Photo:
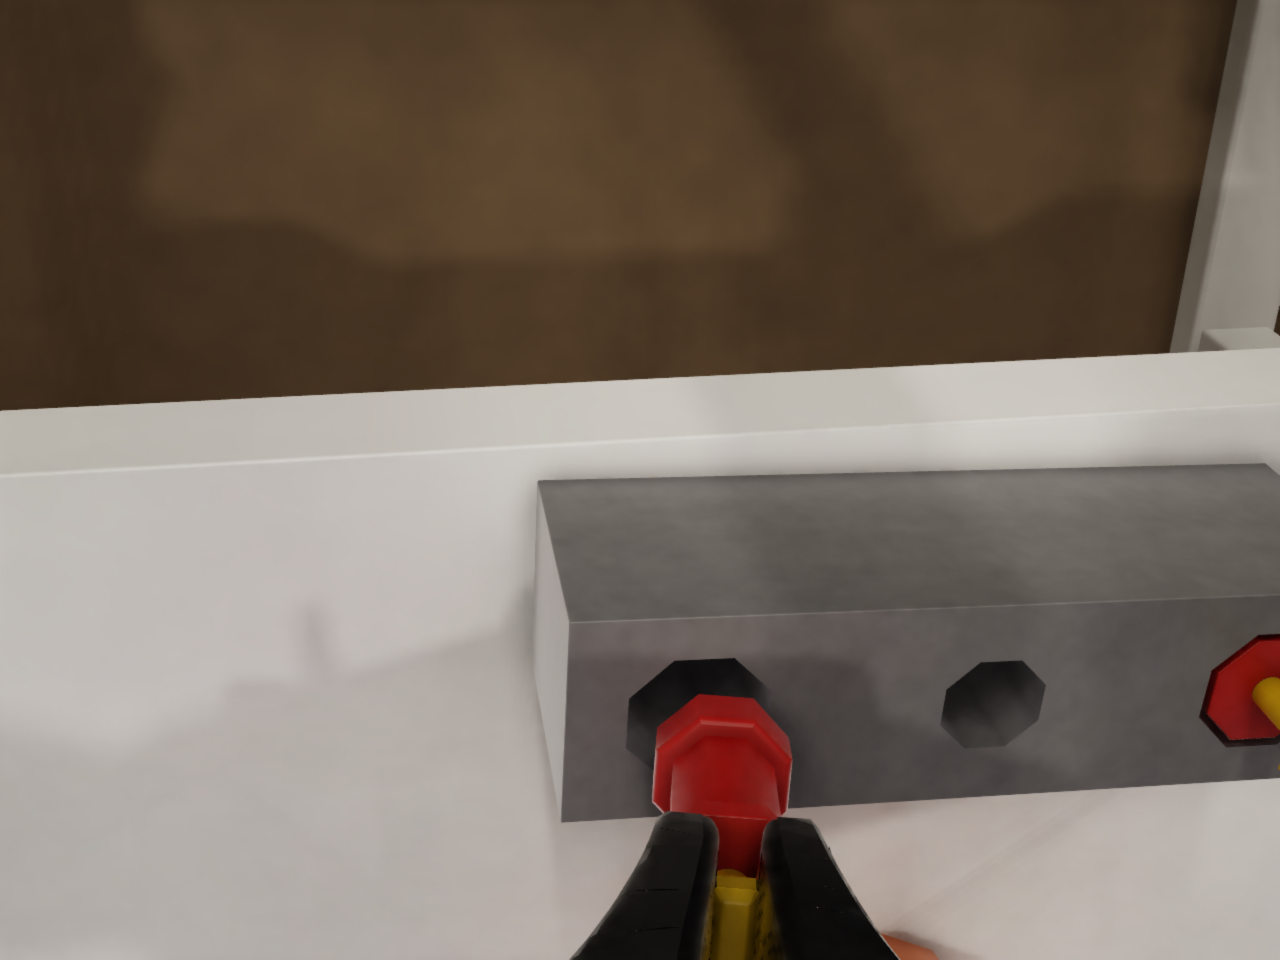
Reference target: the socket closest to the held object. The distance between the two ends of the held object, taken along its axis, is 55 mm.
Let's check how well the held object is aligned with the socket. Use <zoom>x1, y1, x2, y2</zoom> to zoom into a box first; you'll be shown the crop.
<zoom>500, 520, 940, 960</zoom>
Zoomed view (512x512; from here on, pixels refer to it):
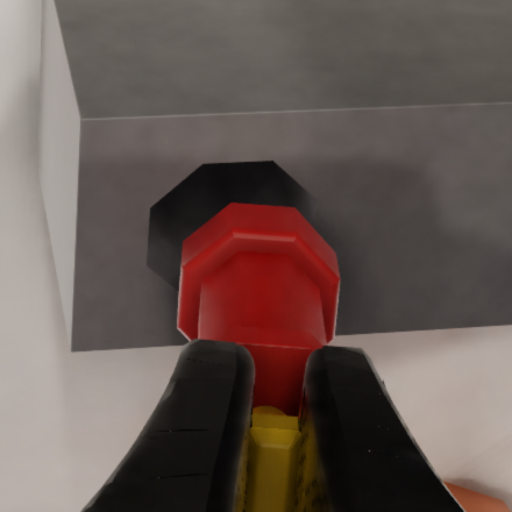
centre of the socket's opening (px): (231, 232)
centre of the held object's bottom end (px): (256, 273)
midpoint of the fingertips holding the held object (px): (267, 438)
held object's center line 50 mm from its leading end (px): (268, 479)
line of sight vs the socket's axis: 38°
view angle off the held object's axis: 23°
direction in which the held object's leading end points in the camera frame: [0.03, -0.22, 0.97]
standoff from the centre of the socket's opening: 6 mm
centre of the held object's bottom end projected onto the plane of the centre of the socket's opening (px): (246, 244)
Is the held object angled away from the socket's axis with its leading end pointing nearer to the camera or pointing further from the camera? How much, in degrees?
further, 17°
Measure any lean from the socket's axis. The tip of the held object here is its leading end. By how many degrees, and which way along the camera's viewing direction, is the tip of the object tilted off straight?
17° away from the camera
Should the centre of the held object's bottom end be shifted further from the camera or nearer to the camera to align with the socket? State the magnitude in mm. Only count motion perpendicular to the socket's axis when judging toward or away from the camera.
nearer, 3 mm
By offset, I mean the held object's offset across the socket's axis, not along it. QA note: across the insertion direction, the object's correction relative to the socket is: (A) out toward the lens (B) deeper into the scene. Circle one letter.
A
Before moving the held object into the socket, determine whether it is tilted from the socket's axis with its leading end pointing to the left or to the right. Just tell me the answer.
right
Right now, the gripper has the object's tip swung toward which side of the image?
Right
